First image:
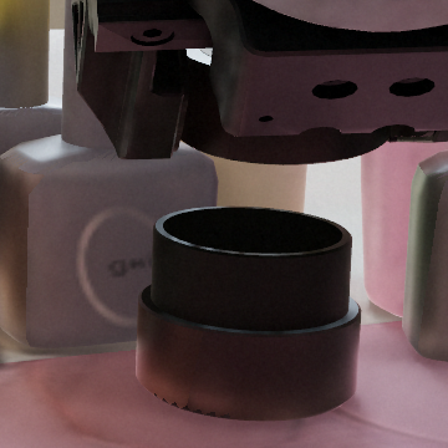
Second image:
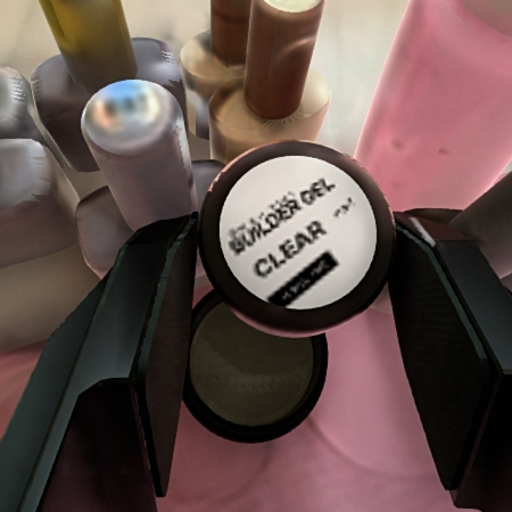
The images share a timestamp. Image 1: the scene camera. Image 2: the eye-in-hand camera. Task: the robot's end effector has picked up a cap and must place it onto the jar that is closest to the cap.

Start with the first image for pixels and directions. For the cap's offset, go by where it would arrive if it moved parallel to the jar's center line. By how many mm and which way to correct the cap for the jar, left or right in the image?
4 mm left
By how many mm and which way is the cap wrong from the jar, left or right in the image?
4 mm right
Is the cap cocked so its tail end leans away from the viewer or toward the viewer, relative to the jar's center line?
toward
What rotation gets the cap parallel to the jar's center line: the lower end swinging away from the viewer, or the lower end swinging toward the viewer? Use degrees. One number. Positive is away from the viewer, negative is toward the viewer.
-6.0
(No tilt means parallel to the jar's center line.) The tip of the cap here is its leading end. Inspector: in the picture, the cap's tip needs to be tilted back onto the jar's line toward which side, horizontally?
Left
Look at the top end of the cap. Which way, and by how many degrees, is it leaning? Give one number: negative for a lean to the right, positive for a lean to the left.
+2.6°
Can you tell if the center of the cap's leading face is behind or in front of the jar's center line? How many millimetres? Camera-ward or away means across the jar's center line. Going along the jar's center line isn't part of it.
21 mm behind
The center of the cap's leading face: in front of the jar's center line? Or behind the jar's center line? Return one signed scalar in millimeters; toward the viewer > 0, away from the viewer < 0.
-21
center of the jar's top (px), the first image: (252, 229)
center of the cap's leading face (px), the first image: (282, 131)
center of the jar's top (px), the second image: (254, 350)
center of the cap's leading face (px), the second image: (292, 246)
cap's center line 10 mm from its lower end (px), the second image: (296, 235)
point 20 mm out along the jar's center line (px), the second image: (261, 337)
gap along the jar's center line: 12 mm
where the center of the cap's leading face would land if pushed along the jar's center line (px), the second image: (285, 262)
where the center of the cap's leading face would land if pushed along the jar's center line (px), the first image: (278, 200)
